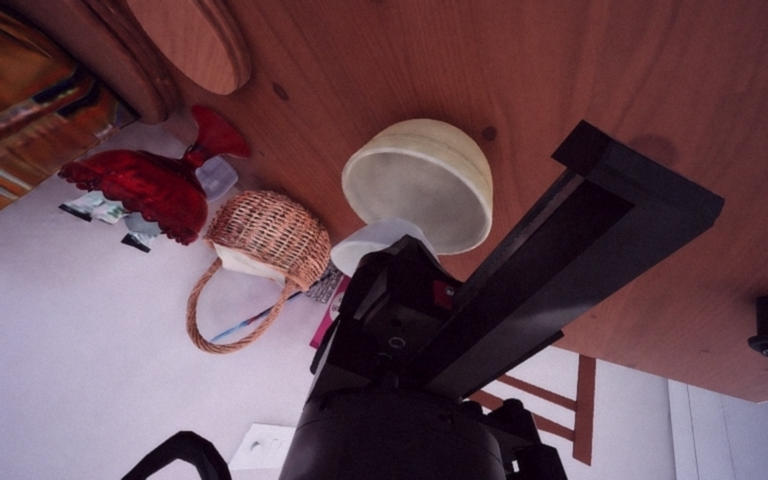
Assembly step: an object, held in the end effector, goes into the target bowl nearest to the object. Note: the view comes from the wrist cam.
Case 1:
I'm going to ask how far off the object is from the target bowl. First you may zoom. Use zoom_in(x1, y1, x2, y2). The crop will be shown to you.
zoom_in(310, 60, 590, 340)
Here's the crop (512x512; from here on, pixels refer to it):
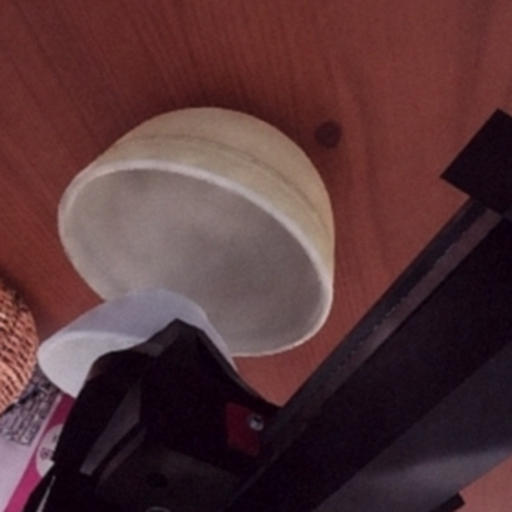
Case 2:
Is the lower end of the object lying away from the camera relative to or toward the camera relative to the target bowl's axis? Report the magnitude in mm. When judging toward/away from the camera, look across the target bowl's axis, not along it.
away, 18.1 mm
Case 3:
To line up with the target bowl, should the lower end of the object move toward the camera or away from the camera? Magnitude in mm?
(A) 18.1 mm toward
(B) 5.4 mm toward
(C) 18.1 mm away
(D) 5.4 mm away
A
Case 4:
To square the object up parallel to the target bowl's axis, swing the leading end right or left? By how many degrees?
right, 7.6°
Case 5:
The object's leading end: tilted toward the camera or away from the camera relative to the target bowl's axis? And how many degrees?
away, 3.0°
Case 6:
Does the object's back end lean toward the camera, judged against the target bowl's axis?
yes
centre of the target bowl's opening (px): [181, 279]
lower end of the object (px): [163, 315]
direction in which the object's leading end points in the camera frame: [0.28, -0.84, 0.47]
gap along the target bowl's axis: 9.1 mm
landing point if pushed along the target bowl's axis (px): [171, 299]
